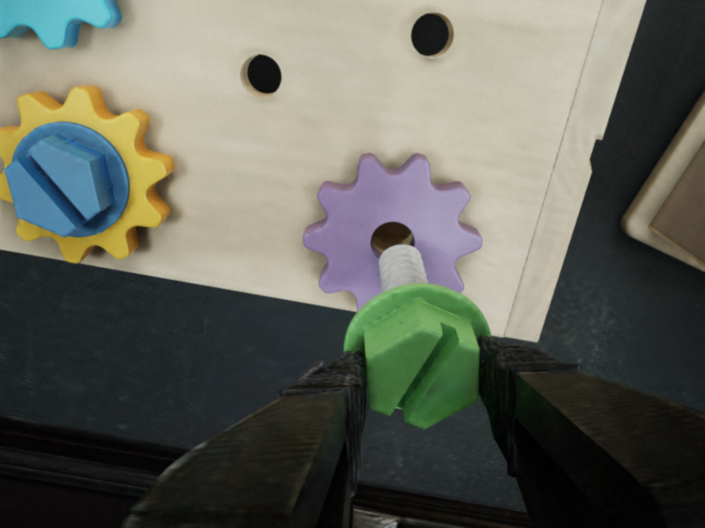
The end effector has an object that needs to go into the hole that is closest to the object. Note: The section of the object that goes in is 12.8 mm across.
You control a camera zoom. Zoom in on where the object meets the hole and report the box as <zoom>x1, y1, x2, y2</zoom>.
<zoom>340, 160, 530, 350</zoom>
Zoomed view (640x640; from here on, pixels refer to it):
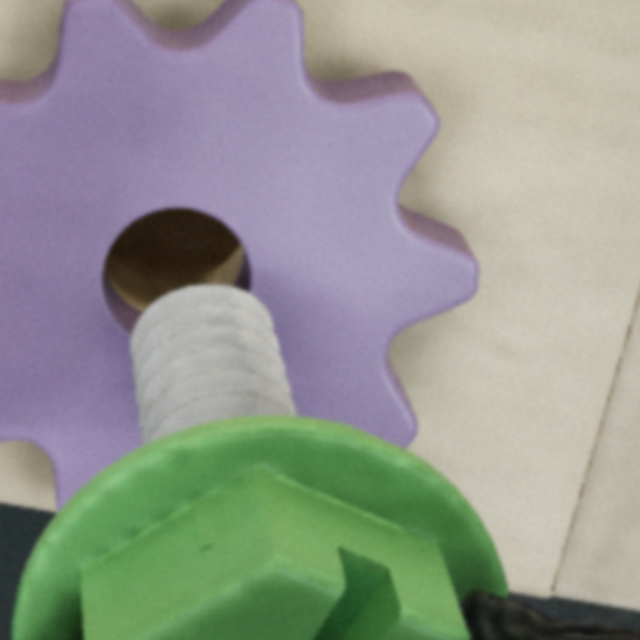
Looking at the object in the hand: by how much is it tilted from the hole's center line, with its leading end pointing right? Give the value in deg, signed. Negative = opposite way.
-1
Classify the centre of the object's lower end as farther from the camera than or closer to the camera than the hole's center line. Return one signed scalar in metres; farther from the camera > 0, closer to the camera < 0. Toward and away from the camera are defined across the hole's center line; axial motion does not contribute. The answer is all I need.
0.0040
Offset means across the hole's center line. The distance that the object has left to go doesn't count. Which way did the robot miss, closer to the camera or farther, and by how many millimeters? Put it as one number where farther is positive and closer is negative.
+4.0 mm
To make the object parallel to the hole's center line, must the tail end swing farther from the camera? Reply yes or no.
No
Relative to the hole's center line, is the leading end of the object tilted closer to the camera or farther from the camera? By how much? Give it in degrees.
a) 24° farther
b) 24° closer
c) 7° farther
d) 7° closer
d
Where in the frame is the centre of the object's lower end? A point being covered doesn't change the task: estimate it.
(208, 333)
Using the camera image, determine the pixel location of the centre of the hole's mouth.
(176, 279)
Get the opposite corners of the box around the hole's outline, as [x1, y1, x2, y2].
[103, 208, 250, 348]
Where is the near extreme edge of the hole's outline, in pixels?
(166, 209)
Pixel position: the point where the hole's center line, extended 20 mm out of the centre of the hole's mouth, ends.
(186, 357)
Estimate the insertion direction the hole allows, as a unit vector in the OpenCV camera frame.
[0.02, -0.34, 0.94]
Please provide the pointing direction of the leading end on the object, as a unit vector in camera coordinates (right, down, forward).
[-0.02, -0.45, 0.89]
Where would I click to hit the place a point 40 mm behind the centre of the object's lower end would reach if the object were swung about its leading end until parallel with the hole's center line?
(238, 523)
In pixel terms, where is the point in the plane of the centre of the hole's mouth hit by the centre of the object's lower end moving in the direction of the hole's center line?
(206, 317)
